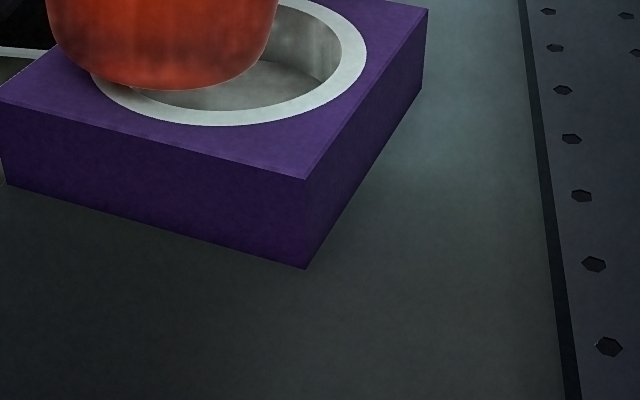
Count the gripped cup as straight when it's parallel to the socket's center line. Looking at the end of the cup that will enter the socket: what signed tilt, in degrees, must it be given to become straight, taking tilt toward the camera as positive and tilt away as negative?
3.0°

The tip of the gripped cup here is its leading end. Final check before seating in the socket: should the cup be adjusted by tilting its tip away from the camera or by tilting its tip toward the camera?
It should be adjusted by tilting its tip 3.0° toward the camera.

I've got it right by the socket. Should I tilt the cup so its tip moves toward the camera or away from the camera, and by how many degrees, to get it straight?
Tip toward the camera, 3.0°

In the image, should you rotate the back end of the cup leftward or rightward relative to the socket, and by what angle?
Leftward, 7.9°

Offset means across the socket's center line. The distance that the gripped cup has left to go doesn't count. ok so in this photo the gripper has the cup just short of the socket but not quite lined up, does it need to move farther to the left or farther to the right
farther to the right

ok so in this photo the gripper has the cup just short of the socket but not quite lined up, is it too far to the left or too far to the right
too far to the left

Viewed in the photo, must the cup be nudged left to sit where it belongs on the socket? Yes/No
No
